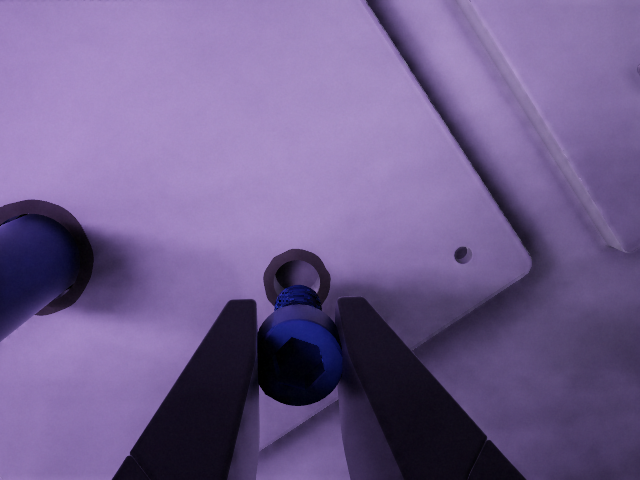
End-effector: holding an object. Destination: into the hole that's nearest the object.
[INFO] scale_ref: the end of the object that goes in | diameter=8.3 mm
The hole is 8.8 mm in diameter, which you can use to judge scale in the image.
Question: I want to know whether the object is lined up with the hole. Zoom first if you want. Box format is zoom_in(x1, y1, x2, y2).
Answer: zoom_in(210, 220, 380, 390)
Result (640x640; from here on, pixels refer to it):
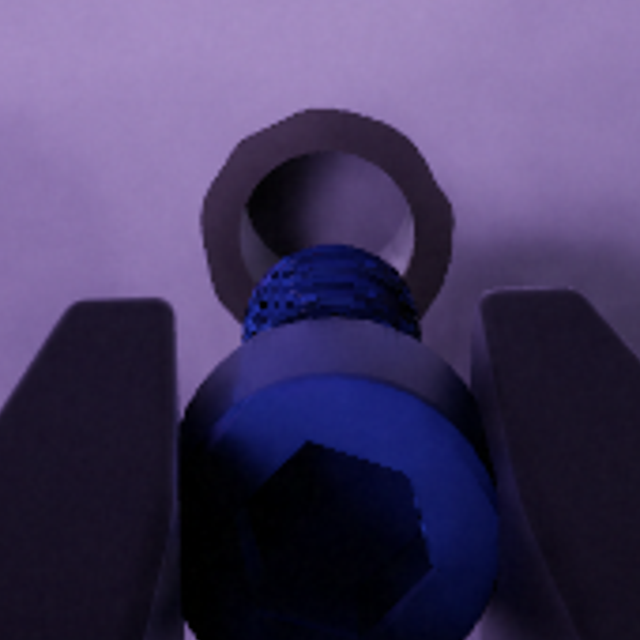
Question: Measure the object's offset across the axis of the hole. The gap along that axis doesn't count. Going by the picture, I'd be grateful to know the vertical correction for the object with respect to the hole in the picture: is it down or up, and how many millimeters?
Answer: Up, 2 mm
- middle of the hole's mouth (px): (327, 236)
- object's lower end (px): (331, 324)
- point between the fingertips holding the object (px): (295, 395)
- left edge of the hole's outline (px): (238, 237)
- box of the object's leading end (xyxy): [244, 239, 418, 409]
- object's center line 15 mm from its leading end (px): (331, 419)
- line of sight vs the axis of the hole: 14°
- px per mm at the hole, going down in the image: 19.3
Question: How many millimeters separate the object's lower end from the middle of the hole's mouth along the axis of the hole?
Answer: Hard to tell when looking along the axis: about 8 to 23 mm. A look from the side would settle it.
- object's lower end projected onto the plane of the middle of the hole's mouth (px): (331, 268)
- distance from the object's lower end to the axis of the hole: 2 mm
